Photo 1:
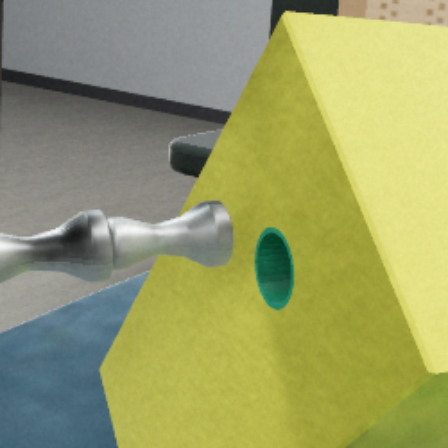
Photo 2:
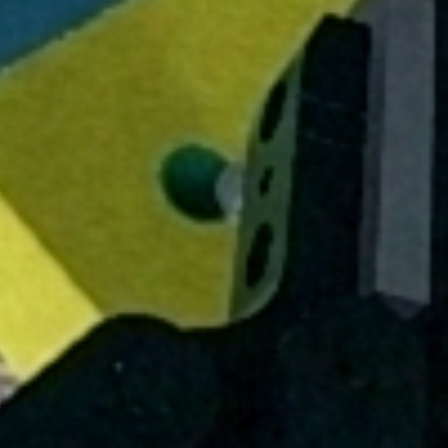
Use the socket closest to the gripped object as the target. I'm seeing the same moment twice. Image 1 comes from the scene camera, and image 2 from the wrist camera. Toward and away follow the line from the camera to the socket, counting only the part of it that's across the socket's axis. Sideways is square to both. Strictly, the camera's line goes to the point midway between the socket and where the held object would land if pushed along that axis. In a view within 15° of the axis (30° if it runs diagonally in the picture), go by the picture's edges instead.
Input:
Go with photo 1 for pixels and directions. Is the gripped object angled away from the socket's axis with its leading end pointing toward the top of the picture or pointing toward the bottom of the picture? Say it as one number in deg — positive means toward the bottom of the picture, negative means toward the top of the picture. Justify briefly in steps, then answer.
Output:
Leading end at [221, 232]
20 mm back along its center line: [84, 246]
If it were straight, that would be at [84, 242]
The difference has a component of 3.7 px toward the bottom of the picture
At about 7.41 px/mm, that's 3.7 / 7.41 = 0.5 mm
Its tail end leans asin(0.5 / 20) = 1° that way, so its leading end points toward the top of the picture
Answer: -1
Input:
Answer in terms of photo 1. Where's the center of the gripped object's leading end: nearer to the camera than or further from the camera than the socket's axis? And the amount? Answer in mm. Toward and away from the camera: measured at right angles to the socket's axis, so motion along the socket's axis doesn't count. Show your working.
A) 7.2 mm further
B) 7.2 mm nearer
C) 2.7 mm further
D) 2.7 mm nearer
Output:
Photo 1: leading end at [221, 232], socket at [273, 268]
Photo 2: leading end at [248, 198], socket at [201, 184]
Let g be the gap along the axis, d the offset away from photo 1's camera, and s the offset downward in photo 1
s ≈ -5.9 mm
In photo 1 it looks 7.1 mm out along the axis: 0.89 g + 0.46 d + 0.01 s = 7.1
In photo 2 it looks 6.2 mm across the axis (right is positive): 0.69 d - 0.73 s = 6.2
Solving: g = 6.6 mm, d = 2.7 mm
Answer: C
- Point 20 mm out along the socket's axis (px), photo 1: [143, 281]
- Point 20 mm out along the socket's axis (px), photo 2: [256, 109]
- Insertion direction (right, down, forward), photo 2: [-0.43, 0.57, 0.70]
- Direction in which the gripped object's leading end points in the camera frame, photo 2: [-0.44, 0.59, 0.68]
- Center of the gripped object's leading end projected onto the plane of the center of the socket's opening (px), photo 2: [230, 221]
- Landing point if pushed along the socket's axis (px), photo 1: [261, 230]
